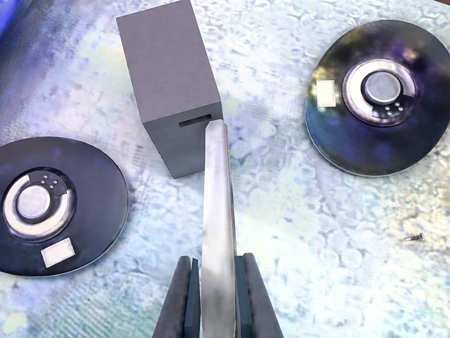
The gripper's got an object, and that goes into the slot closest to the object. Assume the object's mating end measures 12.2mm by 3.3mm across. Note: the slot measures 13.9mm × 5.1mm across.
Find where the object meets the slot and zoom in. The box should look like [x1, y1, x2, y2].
[140, 60, 310, 230]
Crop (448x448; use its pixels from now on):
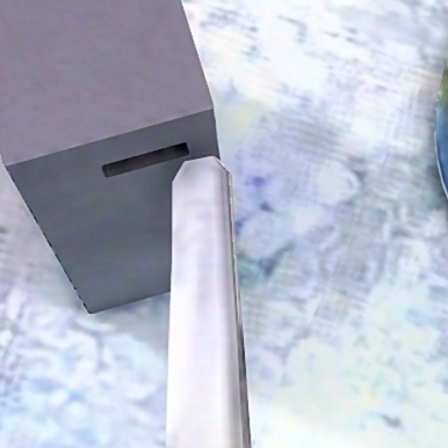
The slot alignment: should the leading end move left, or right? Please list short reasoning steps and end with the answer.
Leading end at (201, 161), slot at (145, 160)
Gap along the axis ≈ 2.6 mm
Pushed straight in, it lands at (197, 146)
Its miss has a component of 53.2 px right
Scale that way ≈ 6.38 px/mm
Offset = 53.2 / 6.38 = 8.3 mm
Answer: Left
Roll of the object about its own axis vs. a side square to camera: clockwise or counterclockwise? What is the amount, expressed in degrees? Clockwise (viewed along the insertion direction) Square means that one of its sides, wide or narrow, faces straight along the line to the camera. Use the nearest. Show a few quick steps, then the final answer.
Across its leading end, its midline runs from (179, 165) to (223, 156)
Square to the camera, that would run from (177, 161) to (225, 160)
So it's rolled about 24° counterclockwise
Answer: Counterclockwise, 24°
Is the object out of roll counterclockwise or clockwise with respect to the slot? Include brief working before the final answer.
Across its leading end, its midline runs from (179, 165) to (223, 156)
Matched to the slot, that would run from (177, 162) to (225, 160)
So it's rolled about 20° counterclockwise
Answer: Counterclockwise
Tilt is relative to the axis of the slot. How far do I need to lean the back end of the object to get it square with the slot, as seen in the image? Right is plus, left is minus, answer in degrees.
14°
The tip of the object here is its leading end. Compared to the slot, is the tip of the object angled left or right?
Right.
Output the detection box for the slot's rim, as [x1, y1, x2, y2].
[100, 141, 189, 178]
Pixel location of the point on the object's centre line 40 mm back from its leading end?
(206, 411)
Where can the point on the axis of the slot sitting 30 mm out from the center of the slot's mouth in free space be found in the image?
(196, 337)
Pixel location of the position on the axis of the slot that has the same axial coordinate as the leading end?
(149, 175)
